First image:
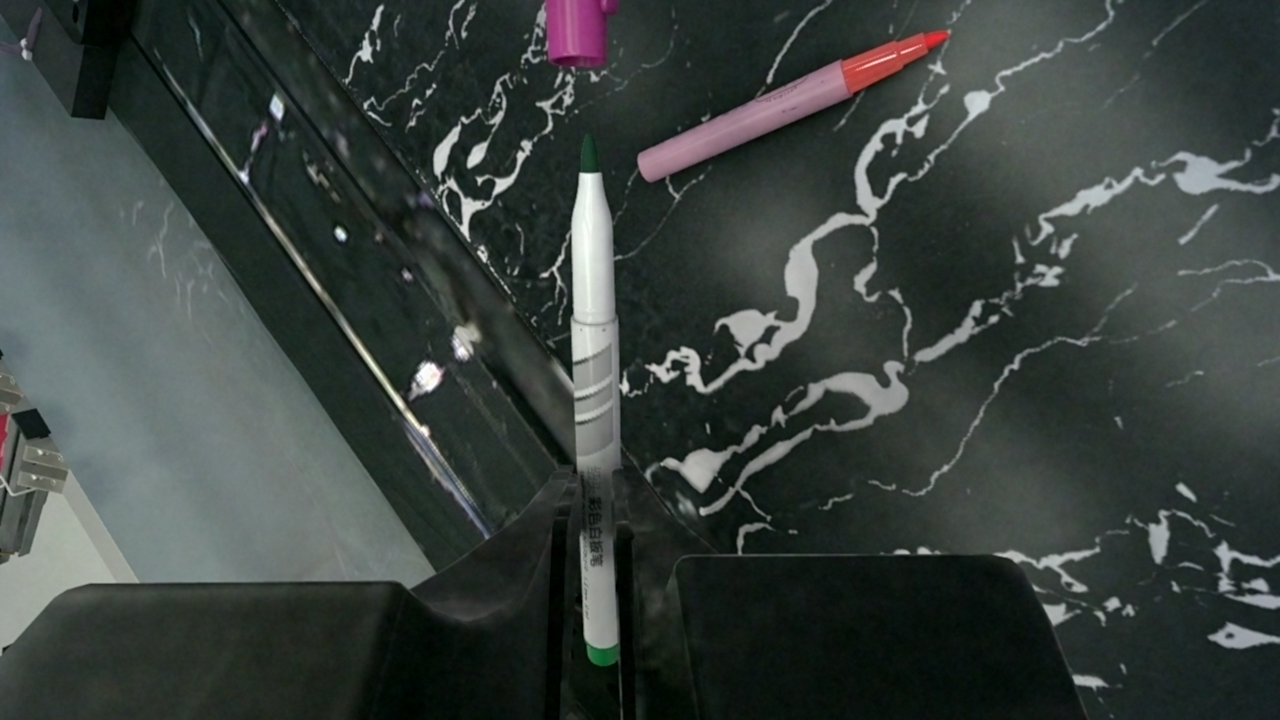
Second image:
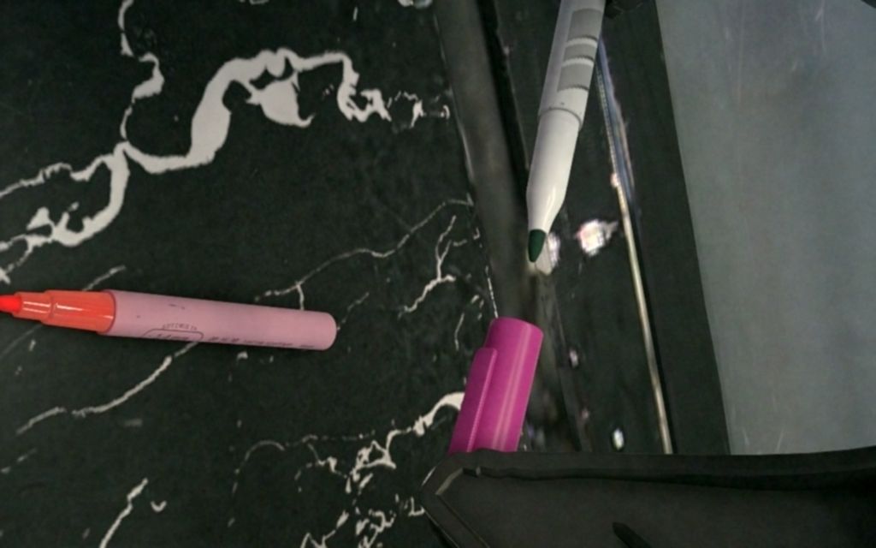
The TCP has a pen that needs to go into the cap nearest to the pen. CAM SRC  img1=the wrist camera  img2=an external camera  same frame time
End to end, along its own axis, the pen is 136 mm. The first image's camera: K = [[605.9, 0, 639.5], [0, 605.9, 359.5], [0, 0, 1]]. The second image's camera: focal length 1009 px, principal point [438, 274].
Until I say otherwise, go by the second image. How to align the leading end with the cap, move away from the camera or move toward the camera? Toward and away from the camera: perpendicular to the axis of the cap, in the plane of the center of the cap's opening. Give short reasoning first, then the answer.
The second image: leading end at [532, 261], cap at [516, 328]
The first image: leading end at [589, 133], cap at [578, 61]
Let g be the gap along the axis, d the offset away from the second image's camera, and s the offset to the right in the second image
s ≈ -0.3 mm
In the second image it looks 13.6 mm out along the axis: 0.95 g - 0.32 d = 13.6
In the first image it looks 12.0 mm out along the axis: 0.98 g + 0.17 d - 0.06 s = 12.0
Solving: g = 12.9 mm, d = -4.1 mm
Answer: Away
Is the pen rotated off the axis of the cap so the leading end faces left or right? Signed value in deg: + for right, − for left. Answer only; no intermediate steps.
3
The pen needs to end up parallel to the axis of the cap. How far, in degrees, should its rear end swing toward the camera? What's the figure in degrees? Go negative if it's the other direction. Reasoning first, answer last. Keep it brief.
Leading end at [532, 261]
50 mm back along its center line: [569, 74]
If it were straight, that would be at [584, 56]
The difference has a component of 18.7 px away from the camera
At about 2.56 px/mm, that's 18.7 / 2.56 = 7.3 mm
Its rear end leans asin(7.3 / 50) = 8° that way, so its leading end points toward the camera
Answer: 8
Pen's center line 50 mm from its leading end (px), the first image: [596, 376]
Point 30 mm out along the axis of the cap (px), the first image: [583, 226]
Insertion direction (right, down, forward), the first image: [-0.01, -0.96, -0.27]
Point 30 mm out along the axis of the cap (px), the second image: [550, 197]
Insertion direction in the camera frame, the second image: [-0.26, 0.90, -0.35]
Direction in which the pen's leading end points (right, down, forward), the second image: [-0.21, 0.85, -0.48]
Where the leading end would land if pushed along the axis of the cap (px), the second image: [517, 320]
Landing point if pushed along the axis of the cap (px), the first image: [587, 57]
